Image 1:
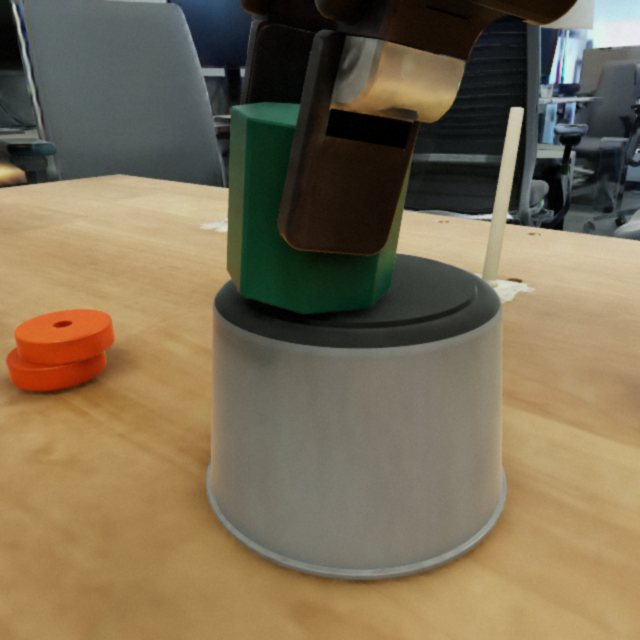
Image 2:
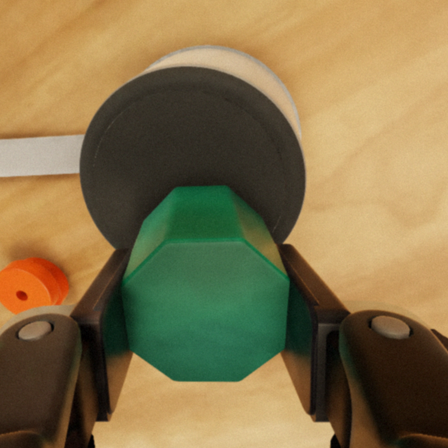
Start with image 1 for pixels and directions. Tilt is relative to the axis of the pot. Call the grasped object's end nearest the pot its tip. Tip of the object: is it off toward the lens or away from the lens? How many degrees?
Away from the lens, 5.6°
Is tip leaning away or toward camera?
away
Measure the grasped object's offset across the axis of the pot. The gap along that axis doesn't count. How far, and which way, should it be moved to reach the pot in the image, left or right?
11.9 mm right
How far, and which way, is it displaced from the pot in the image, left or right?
11.9 mm left
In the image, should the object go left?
No
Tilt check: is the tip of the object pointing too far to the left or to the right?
left
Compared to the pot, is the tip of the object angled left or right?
Left.
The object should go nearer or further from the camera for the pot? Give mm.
Further, 10.9 mm.
